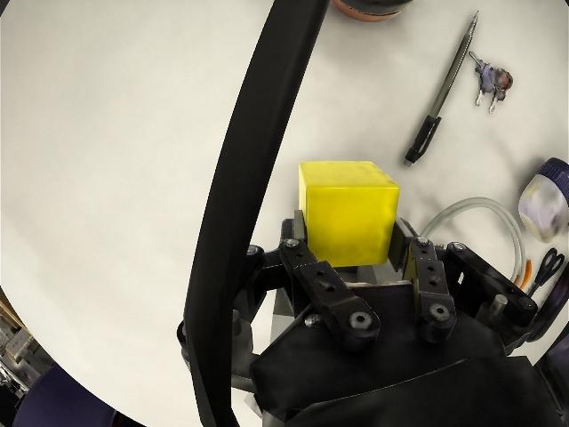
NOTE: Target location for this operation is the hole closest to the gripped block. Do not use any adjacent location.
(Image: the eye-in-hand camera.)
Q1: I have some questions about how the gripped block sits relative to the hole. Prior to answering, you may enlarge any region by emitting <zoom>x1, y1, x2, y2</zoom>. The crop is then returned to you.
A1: <zoom>220, 130, 410, 320</zoom>
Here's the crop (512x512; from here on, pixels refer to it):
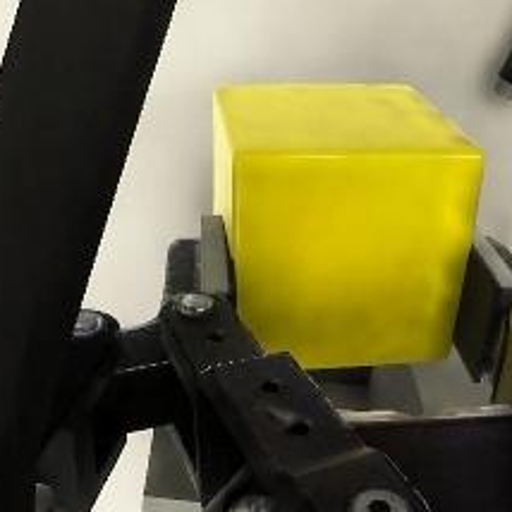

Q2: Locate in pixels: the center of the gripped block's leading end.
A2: (322,310)

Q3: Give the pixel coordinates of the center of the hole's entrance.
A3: (311,345)

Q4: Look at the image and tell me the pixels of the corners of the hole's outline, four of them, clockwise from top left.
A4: (215,285), (389,305), (426,415), (208,396)

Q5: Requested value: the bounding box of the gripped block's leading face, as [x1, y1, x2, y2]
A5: [213, 258, 450, 376]

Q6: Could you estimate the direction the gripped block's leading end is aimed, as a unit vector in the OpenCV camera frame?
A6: [0.02, 0.90, 0.44]

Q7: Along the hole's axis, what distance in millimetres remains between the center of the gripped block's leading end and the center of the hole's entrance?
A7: 12.9 mm

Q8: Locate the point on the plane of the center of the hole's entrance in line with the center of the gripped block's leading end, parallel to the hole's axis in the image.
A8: (312,353)

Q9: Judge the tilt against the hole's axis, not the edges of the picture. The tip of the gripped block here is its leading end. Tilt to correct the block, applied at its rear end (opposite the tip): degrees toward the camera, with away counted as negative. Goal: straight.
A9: -2°

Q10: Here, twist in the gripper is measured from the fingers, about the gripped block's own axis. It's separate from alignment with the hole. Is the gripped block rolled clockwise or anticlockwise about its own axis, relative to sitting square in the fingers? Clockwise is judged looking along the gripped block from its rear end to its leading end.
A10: anticlockwise

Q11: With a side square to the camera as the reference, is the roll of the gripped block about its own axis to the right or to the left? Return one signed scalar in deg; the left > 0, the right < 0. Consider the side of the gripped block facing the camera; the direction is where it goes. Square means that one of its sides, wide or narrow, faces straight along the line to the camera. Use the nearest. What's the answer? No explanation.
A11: -14

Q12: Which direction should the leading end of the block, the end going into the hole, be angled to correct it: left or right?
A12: left

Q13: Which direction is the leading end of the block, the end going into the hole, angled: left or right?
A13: right

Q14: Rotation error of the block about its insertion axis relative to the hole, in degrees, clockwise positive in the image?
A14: -6

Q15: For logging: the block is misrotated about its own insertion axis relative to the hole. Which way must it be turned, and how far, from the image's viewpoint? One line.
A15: clockwise 6 degrees

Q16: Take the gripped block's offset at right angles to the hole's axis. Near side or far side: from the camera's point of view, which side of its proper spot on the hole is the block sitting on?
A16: Near side
